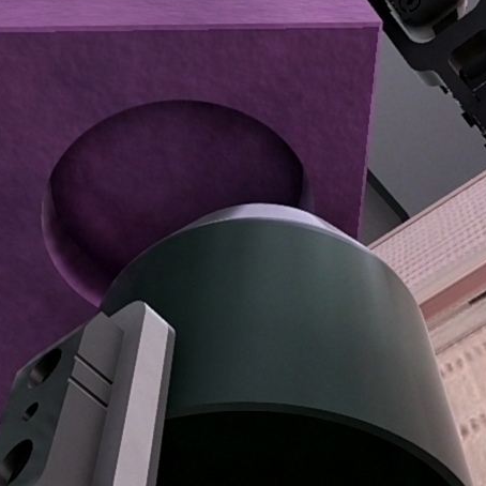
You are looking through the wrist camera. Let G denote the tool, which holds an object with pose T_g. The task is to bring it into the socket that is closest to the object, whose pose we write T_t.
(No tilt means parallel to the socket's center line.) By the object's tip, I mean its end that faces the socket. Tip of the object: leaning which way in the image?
Right
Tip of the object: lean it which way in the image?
Left
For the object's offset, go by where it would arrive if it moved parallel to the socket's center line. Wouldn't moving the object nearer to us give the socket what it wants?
Yes
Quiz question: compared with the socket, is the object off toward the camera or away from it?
Away from it
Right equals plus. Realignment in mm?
-18 mm
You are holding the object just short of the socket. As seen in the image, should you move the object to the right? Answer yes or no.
No
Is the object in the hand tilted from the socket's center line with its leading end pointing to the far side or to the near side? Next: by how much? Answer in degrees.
1.1° to the near side
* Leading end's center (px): [261, 288]
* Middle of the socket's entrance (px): [180, 222]
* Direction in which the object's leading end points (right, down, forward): [0.03, -0.50, 0.87]
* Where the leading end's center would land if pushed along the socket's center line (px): [253, 243]
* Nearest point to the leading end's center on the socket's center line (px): [181, 266]
